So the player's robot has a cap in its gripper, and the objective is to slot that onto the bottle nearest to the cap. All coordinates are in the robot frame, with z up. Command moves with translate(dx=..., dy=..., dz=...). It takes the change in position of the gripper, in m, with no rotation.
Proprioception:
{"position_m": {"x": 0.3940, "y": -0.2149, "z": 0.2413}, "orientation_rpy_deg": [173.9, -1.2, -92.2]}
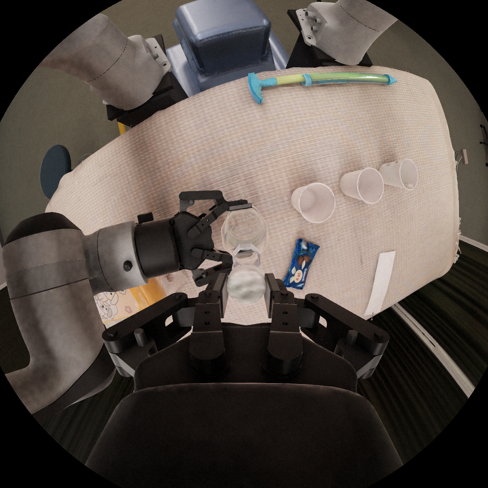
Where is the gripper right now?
{"x": 0.3940, "y": -0.2149, "z": 0.2413}
